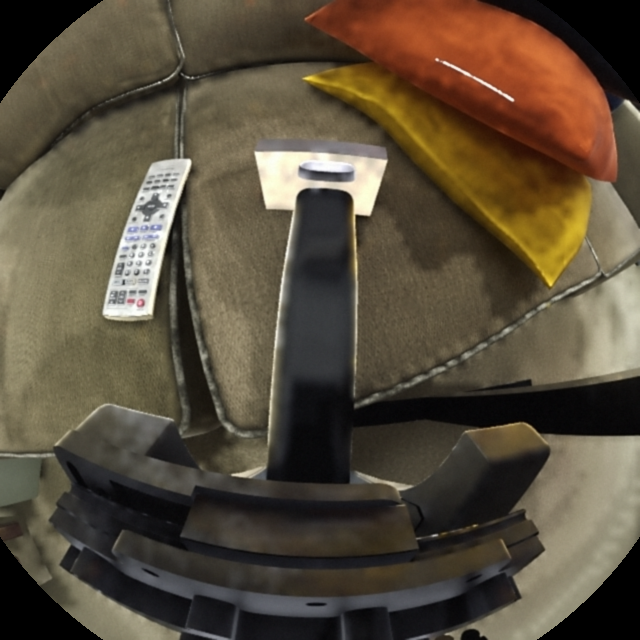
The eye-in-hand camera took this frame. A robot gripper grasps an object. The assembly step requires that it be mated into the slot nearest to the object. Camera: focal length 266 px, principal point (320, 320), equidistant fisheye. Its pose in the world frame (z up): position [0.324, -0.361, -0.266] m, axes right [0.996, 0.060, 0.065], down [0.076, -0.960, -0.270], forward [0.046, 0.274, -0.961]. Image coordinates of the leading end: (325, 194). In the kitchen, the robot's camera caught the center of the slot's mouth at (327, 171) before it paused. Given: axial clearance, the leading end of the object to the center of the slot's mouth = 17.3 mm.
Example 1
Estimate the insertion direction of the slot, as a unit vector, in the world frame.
[0.00, 1.00, 0.00]
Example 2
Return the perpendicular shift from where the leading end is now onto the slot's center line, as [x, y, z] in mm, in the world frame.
[-0.2, 0.0, 7.4]
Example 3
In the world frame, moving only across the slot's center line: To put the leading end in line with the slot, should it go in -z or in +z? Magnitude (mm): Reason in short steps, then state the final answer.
Move right ≈ 0.0 mm, along [1.00, 0.00, 0.04]
Move away from the camera ≈ -7.4 mm, along [0.04, 0.00, -1.00]
z: 0.0 × 0.04 + -7.4 × -1.0 = 7.4 mm
=> +z, 7.4 mm
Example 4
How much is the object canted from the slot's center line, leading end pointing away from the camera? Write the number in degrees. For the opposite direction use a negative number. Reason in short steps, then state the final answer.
Leading end at (325, 194)
50 mm back along its center line: (321, 251)
If it were straight, that would be at (321, 250)
The difference has a component of 1.0 px away from the camera
At about 0.78 px/mm, that's 1.0 / 0.78 = 1.3 mm
Its rear end leans asin(1.3 / 50) = 1° that way, so its leading end points toward the camera
=> -1
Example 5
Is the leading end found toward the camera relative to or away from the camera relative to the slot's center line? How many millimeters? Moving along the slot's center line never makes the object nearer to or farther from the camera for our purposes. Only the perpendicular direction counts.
Away, 7.4 mm
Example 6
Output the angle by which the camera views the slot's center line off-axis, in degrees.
42 deg
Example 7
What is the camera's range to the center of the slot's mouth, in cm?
21.1 cm
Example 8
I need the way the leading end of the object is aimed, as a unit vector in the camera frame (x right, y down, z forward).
[0.06, -0.97, 0.25]
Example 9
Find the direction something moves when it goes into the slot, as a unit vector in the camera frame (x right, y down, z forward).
[0.06, -0.96, 0.27]
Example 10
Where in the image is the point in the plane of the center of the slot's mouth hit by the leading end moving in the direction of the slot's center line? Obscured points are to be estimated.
(326, 178)
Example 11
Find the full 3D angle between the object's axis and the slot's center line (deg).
1 deg
